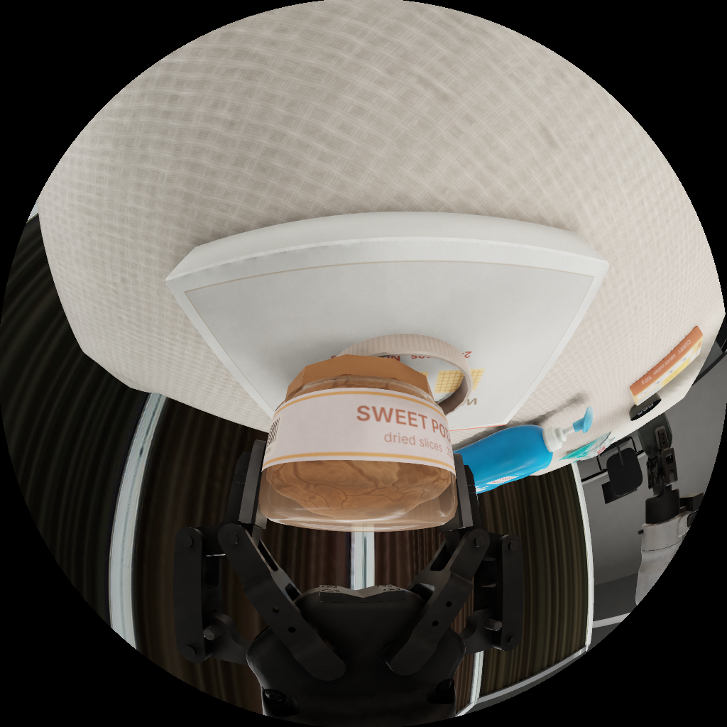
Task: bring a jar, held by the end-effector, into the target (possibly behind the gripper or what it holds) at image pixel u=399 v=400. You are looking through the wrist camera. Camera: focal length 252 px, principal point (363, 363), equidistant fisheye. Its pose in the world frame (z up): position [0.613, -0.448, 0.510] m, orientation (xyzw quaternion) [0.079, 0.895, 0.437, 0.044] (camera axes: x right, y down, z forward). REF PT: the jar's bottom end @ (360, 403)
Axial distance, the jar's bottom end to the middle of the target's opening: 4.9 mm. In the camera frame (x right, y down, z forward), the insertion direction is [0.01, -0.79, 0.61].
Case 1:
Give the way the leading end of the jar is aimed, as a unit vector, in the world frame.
[0.01, 0.04, -1.00]
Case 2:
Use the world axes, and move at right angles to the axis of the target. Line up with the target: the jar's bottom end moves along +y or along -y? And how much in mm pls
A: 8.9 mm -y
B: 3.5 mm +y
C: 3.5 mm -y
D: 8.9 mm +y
D
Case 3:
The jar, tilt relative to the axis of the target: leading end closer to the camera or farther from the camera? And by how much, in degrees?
2° farther
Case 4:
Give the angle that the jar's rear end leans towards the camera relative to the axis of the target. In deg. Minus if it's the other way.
2
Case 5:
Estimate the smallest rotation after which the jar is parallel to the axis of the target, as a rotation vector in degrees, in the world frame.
[-2, 0, 0]
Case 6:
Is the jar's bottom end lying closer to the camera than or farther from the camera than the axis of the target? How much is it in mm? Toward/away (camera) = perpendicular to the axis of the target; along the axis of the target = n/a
6.6 mm closer
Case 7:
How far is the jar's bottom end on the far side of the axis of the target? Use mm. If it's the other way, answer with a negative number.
-6.6
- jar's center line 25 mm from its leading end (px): (359, 448)
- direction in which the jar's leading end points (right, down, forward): [0.01, -0.76, 0.65]
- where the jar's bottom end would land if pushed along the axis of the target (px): (360, 395)
